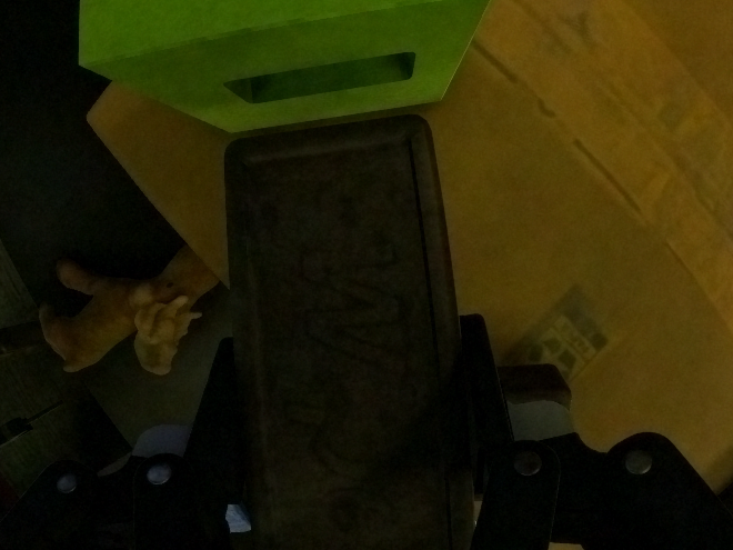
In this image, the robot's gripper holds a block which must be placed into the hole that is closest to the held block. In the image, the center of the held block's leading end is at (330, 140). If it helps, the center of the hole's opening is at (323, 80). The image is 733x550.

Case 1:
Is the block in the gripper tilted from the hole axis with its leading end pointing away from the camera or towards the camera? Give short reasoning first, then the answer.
If it were straight, the block would be seen about 82° from end-on
It's seen about 72° from end-on
Its rear end leans 82 - 72 = 10° towards the camera, so its leading end points away from the camera
Answer: away
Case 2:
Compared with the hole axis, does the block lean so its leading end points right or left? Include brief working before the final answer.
Leading end at (330, 140)
50 mm back along its center line: (350, 335)
If it were straight, that would be at (355, 328)
The difference has a component of 5.7 px left
At about 3.98 px/mm, that's 5.7 / 3.98 = 1.4 mm
Its rear end leans asin(1.4 / 50) = 2° that way, so its leading end points right
Answer: right
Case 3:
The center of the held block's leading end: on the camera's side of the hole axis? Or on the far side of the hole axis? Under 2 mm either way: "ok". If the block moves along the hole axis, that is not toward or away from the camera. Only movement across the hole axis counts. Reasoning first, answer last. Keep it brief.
Leading end at (330, 140), hole at (323, 80)
Gap along the axis ≈ 19.3 mm
Pushed straight in, it lands at (321, 70)
Its miss has a component of 10.4 px towards the camera
Scale that way ≈ 0.93 px/mm
Offset = 10.4 / 0.93 = 11.2 mm
Answer: camera's side
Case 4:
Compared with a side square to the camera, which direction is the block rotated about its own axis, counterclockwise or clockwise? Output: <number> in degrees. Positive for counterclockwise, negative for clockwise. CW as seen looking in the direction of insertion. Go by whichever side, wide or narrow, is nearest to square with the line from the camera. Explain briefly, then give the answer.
Across its leading end, its midline runs from (243, 152) to (420, 128)
Square to the camera, that would run from (241, 149) to (420, 131)
So it's rolled about 6° counterclockwise
Answer: 6
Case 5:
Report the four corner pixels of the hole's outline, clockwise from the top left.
(219, 82), (416, 50), (411, 79), (250, 104)
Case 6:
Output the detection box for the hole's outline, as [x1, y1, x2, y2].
[219, 50, 416, 104]
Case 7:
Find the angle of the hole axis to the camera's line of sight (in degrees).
75°
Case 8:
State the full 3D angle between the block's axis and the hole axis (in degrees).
11°
